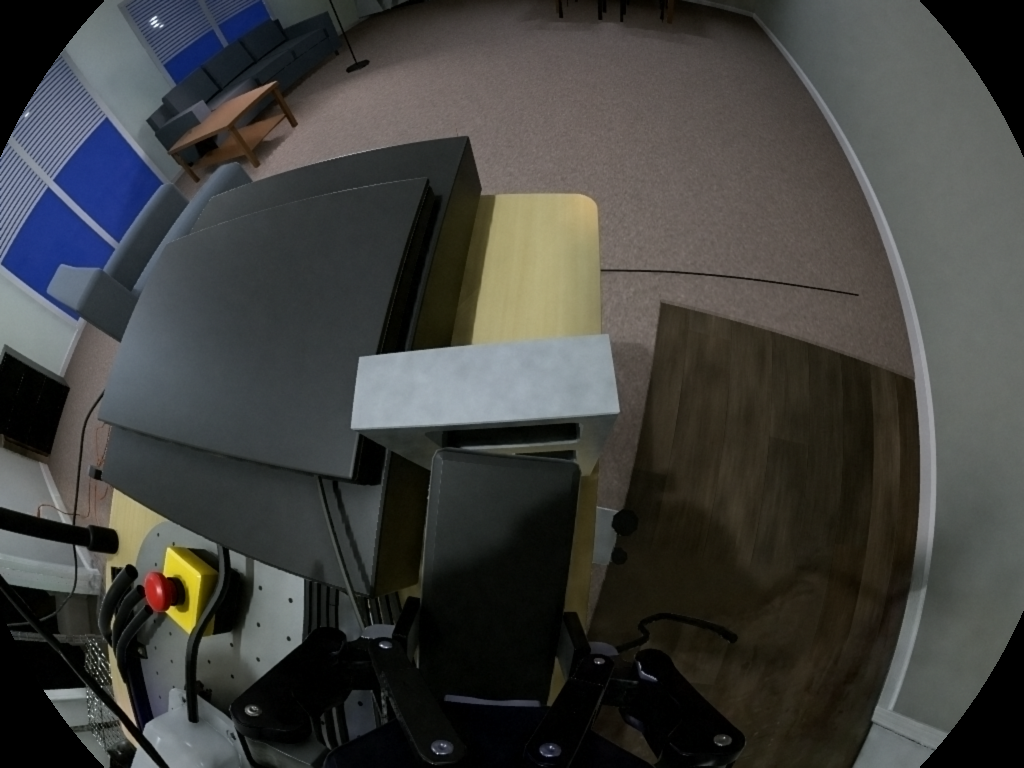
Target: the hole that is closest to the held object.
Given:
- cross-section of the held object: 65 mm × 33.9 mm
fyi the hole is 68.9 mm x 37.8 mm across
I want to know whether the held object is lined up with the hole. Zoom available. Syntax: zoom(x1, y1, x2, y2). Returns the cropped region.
zoom(200, 228, 740, 768)
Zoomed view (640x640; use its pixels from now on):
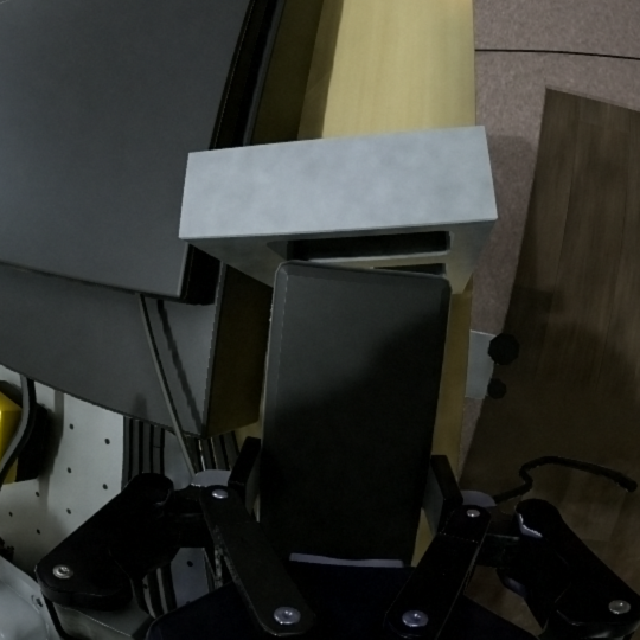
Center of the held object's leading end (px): (364, 267)
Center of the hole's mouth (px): (362, 249)
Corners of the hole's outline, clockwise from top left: (261, 241), (455, 229), (450, 254), (290, 264)
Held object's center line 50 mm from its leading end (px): (351, 391)
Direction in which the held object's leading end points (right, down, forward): [0.10, -0.98, 0.16]
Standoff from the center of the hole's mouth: 6.6 mm
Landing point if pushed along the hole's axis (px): (363, 251)
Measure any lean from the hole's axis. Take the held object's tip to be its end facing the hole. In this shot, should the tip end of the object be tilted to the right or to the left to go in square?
It should be tilted to the left.
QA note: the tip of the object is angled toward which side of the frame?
Right
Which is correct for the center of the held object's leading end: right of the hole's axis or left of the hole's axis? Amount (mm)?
Right, 0.4 mm
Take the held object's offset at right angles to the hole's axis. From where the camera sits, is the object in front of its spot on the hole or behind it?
behind
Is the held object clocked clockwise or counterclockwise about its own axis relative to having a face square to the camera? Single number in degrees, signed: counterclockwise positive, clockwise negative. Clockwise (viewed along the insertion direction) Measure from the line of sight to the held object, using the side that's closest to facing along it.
-3
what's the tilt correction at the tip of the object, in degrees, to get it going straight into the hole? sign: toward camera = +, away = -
-13°
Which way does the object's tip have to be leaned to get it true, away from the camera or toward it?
Away
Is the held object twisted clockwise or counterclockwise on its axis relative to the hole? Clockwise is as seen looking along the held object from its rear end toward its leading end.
Clockwise
